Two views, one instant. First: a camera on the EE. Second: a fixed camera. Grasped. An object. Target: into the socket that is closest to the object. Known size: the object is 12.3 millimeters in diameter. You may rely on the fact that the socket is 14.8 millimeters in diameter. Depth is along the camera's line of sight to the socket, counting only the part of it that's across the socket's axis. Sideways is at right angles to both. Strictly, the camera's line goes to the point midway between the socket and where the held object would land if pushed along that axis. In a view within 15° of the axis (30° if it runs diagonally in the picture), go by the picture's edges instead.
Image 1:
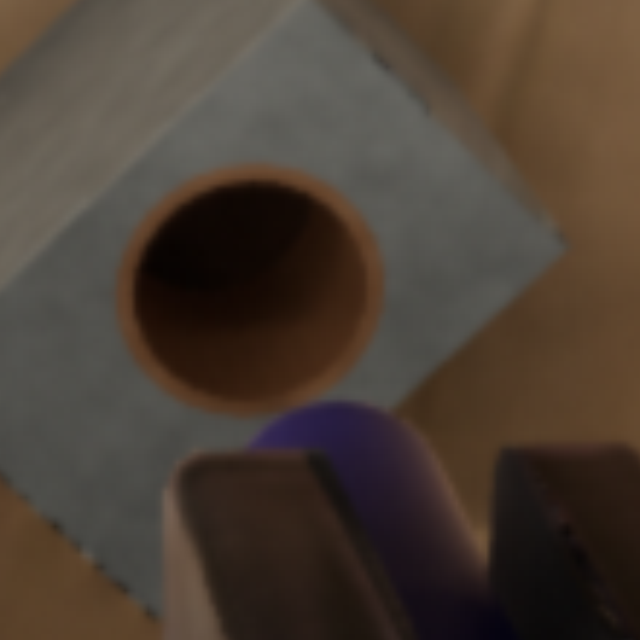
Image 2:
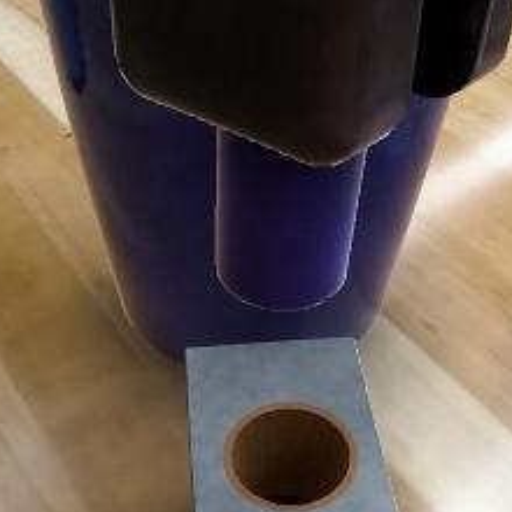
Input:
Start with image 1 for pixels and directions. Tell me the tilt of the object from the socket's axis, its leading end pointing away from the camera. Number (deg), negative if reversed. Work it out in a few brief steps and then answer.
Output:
If it were straight, the object would be seen about 25° from end-on
It's seen about 24° from end-on
Its back end leans 25 - 24 = 1° towards the camera, so its leading end points away from the camera
=> +1

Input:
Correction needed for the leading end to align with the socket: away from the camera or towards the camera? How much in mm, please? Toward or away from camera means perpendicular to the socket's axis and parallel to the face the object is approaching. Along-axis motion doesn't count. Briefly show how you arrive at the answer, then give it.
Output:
Image 1: leading end at (332,500), socket at (250,292)
Image 2: leading end at (281,270), socket at (290,454)
Let g be the gap along the axis, d the offset away from image 1's camera, and s the offset to the right in image 1
s ≈ -0.2 mm
In image 1 it looks 12.4 mm out along the axis: 0.37 g + 0.93 d = 12.4
In image 2 it looks 17.4 mm out along the axis: 0.59 g + 0.18 d - 0.79 s = 17.4
Solving: g = 28.6 mm, d = 1.9 mm
=> 1.9 mm towards

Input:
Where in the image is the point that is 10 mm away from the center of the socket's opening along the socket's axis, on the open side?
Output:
(273,348)

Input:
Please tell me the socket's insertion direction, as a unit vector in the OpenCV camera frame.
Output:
[0.00, -0.30, 0.95]

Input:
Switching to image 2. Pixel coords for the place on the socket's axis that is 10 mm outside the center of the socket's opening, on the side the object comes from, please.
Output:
(293,402)

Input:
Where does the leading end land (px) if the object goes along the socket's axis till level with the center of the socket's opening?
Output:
(275,449)

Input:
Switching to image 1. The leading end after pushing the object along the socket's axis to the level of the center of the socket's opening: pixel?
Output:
(258,321)
